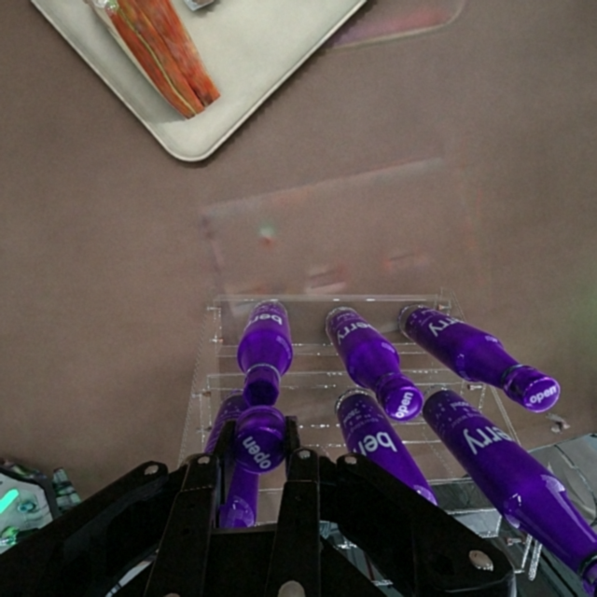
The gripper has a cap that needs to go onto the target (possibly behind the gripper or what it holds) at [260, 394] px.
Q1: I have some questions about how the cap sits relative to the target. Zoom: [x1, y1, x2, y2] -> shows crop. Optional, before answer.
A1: [180, 320, 320, 460]
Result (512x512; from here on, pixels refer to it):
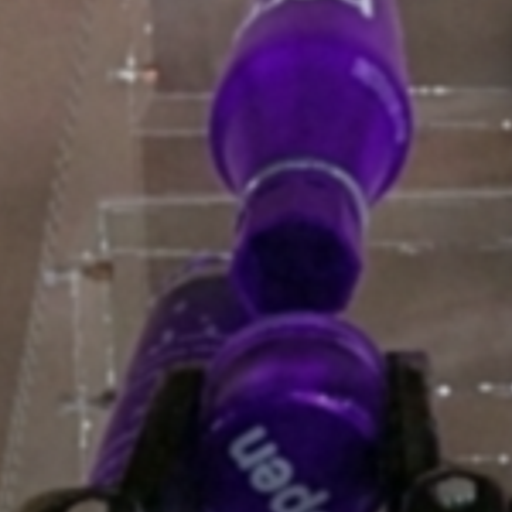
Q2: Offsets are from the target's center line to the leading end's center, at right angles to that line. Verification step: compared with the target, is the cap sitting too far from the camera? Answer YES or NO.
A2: YES
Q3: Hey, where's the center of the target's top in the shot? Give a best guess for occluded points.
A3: x=296, y=271
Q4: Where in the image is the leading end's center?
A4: x=298, y=397
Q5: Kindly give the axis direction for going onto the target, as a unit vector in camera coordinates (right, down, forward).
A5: [-0.08, -0.21, 0.97]
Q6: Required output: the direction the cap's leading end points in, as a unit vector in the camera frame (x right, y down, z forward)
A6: [-0.07, -0.19, 0.98]
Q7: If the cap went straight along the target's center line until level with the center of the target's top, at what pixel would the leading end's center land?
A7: x=307, y=292
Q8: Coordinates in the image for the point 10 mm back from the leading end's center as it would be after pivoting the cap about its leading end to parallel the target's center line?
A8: x=294, y=445
